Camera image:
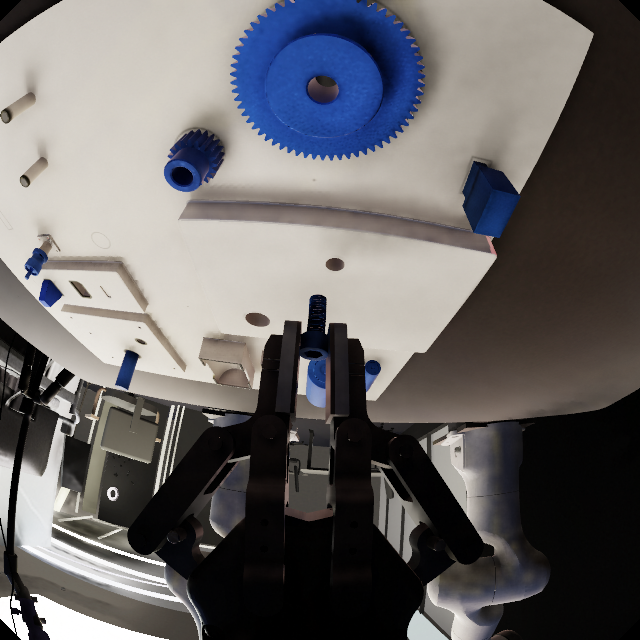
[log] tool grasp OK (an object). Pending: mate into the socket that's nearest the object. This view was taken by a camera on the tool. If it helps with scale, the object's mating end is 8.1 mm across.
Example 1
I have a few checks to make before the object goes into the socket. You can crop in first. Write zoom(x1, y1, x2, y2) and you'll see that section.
zoom(240, 230, 380, 370)
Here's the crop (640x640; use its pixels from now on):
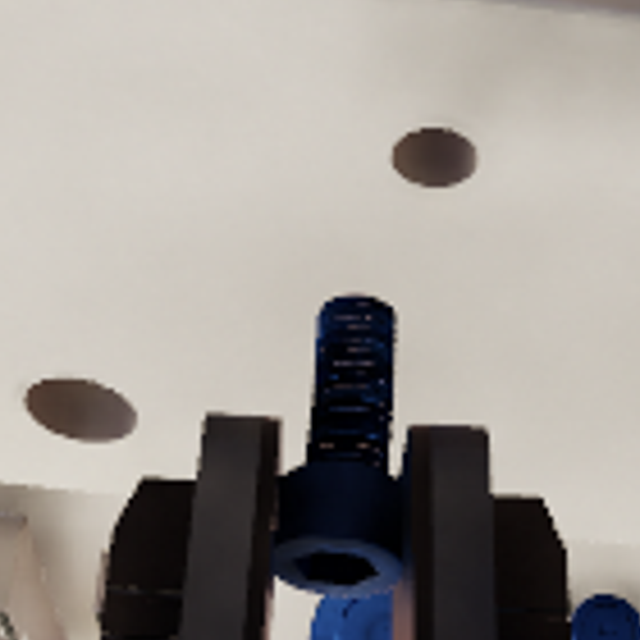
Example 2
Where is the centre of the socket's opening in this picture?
[435, 159]
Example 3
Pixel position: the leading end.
[357, 313]
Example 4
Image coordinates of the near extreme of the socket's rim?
[438, 129]
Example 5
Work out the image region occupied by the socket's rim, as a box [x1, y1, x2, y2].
[392, 129, 478, 187]
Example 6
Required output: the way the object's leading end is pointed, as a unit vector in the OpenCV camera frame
[0.06, -0.84, 0.53]
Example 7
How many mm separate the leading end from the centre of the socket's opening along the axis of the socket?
17.7 mm
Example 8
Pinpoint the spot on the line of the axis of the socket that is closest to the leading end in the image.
[426, 293]
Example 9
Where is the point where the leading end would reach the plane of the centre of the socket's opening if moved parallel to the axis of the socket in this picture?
[370, 180]
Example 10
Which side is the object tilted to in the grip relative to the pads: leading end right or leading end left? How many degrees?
right, 2°
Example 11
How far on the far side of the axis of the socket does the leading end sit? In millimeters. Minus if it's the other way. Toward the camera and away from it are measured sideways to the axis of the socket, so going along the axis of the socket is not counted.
4.2
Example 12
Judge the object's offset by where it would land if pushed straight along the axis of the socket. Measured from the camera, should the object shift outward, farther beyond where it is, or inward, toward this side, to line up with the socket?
Inward
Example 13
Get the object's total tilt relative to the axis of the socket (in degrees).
1°
